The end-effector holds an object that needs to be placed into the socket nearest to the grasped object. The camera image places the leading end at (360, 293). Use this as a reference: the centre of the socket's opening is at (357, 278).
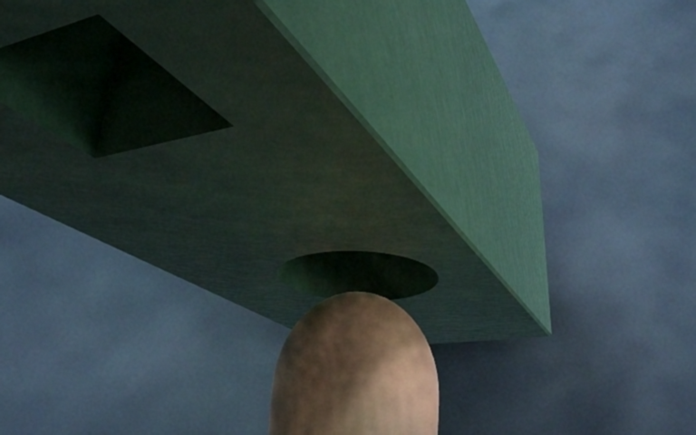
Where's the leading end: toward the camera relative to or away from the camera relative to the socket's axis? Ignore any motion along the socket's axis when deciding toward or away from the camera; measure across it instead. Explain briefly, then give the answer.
Leading end at (360, 293), socket at (357, 278)
Gap along the axis ≈ 4.1 mm
Pushed straight in, it lands at (361, 273)
Its miss has a component of 5.2 px toward the camera
Scale that way ≈ 1.54 px/mm
Offset = 5.2 / 1.54 = 3.4 mm
Final answer: Toward

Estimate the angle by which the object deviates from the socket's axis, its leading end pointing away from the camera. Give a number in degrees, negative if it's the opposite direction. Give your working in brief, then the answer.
Leading end at (360, 293)
20 mm back along its center line: (354, 397)
If it were straight, that would be at (357, 396)
The difference has a component of 1.1 px away from the camera
At about 0.81 px/mm, that's 1.1 / 0.81 = 1.4 mm
Its back end leans asin(1.4 / 20) = 4° that way, so its leading end points toward the camera
Final answer: -4

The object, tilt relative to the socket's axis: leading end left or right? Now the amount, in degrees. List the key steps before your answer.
Leading end at (360, 293)
20 mm back along its center line: (354, 397)
If it were straight, that would be at (357, 396)
The difference has a component of 2.6 px left
At about 5.35 px/mm, that's 2.6 / 5.35 = 0.5 mm
Its back end leans asin(0.5 / 20) = 1° that way, so its leading end points right
Final answer: Right, 1°
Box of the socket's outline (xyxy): [277, 250, 438, 301]
